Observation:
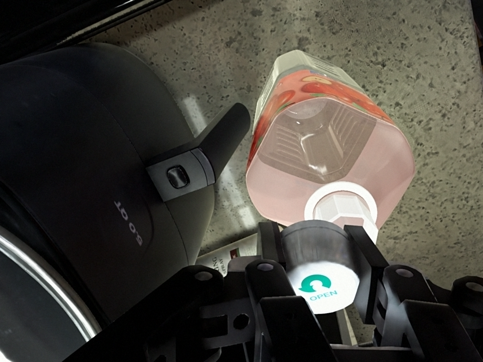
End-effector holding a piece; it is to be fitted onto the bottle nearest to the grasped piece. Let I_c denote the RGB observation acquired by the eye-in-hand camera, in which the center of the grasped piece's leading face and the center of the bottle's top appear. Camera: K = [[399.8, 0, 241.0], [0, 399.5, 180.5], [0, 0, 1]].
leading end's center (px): (311,248)
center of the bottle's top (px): (347,238)
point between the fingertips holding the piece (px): (307,245)
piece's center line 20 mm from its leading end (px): (317,288)
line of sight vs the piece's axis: 46.0°
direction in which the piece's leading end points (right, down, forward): [0.03, -0.59, 0.81]
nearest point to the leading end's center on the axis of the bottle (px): (350,247)
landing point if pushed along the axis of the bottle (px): (309,239)
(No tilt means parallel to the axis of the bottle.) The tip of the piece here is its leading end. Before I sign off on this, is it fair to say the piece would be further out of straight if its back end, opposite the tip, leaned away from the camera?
Yes
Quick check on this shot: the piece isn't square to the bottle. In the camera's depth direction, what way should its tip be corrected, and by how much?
Away from the camera, 12.3°
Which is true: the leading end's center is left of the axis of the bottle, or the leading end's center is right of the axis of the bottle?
left
